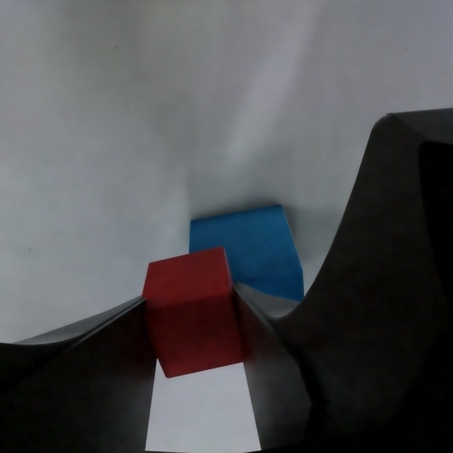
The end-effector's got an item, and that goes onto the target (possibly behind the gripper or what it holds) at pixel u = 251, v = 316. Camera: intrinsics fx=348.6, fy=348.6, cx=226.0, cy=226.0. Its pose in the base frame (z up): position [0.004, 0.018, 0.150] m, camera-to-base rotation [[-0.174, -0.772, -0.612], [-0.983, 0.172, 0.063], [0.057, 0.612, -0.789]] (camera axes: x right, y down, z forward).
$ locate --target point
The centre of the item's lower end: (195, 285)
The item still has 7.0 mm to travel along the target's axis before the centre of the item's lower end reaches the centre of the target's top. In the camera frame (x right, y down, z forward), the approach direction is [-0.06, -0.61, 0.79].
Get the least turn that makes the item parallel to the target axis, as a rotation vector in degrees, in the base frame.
[-3, -11, 0]
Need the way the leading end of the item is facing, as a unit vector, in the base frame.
[-0.18, 0.05, -0.98]
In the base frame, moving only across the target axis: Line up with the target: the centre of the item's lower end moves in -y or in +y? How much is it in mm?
-y, 18 mm
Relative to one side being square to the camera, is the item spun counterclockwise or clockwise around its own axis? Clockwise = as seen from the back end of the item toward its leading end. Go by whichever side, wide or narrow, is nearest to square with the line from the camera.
counterclockwise
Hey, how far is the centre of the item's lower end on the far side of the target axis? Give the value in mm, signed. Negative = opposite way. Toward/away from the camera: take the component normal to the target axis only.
-31
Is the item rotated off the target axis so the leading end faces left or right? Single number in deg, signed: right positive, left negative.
-1
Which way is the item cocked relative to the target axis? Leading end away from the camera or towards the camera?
away
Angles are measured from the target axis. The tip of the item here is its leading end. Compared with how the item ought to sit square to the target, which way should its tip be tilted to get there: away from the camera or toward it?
Toward it
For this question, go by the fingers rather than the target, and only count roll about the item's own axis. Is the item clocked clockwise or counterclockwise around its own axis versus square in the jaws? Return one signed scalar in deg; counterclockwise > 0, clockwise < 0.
9
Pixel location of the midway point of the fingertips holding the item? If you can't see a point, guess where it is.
(191, 296)
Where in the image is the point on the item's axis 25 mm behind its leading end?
(195, 331)
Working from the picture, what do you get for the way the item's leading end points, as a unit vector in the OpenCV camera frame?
[-0.07, -0.45, 0.89]
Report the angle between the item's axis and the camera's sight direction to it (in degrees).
36 degrees
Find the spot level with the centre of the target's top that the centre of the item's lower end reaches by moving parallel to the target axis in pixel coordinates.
(196, 272)
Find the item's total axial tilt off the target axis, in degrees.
11 degrees
